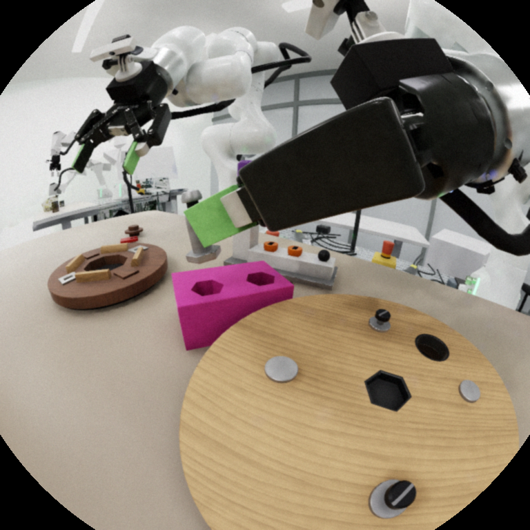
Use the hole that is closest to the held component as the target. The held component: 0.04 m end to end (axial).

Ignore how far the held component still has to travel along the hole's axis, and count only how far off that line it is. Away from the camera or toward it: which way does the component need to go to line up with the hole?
away

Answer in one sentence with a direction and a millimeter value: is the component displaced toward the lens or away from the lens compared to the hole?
It is displaced 5.7 mm toward the lens.

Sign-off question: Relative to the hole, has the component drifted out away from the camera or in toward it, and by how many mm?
In toward the camera, 5.7 mm

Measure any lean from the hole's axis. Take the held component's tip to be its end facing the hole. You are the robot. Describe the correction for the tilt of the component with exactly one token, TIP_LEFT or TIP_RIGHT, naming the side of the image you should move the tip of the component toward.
TIP_LEFT
